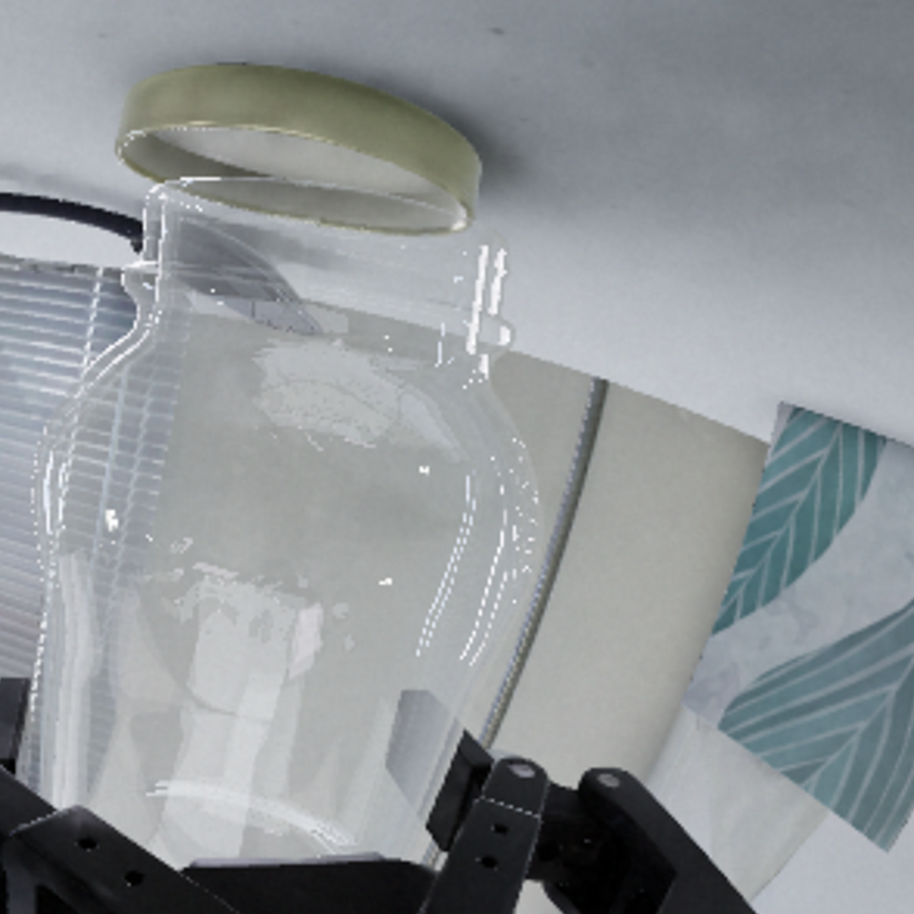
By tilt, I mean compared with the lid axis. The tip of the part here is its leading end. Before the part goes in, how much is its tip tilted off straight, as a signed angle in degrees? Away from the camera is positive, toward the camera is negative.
-4.2°

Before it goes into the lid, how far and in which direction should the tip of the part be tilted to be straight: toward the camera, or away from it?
4.2° away from the camera

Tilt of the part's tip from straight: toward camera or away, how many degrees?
Toward, 4.2°

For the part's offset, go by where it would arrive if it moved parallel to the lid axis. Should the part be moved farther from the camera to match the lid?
Yes

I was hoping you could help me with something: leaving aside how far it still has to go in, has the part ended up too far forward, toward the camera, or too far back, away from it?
forward

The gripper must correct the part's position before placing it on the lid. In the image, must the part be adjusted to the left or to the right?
To the left

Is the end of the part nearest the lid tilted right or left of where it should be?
left

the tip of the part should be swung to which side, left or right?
right
